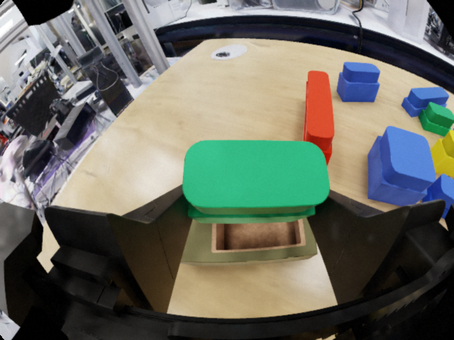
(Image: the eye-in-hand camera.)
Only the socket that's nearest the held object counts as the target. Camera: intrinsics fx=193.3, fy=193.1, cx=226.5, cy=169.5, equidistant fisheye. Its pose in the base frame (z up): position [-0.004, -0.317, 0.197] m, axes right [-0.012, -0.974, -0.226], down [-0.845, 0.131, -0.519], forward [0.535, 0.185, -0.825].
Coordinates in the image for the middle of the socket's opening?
(256,226)
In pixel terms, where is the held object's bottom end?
(246,200)
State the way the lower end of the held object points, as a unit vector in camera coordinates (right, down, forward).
[0.01, 0.34, 0.94]
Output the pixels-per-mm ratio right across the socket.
1.2
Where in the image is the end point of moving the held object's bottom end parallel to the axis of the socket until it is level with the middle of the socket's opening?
(252,215)
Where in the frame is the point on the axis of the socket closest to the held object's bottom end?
(252,213)
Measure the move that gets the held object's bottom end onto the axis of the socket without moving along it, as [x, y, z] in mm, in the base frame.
[-9.8, -3.1, 0.0]
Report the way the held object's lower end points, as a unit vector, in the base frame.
[0.21, 0.21, -0.96]
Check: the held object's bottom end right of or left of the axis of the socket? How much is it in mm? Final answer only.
0.6 mm left
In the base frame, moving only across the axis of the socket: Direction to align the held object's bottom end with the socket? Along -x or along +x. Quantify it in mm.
9.8 mm -x
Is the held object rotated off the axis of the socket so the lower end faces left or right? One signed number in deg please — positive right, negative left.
-8
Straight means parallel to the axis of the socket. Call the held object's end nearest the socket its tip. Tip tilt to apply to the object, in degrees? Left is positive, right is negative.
-8°
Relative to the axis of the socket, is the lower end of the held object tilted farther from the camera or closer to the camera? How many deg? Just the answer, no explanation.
15° farther
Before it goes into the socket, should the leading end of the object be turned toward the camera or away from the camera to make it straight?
toward
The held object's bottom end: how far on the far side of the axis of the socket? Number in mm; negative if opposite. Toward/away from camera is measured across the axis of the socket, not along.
10.3
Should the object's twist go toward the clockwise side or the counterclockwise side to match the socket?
counterclockwise
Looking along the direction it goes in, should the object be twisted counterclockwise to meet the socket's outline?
Yes.
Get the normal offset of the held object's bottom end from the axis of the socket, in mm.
10.3
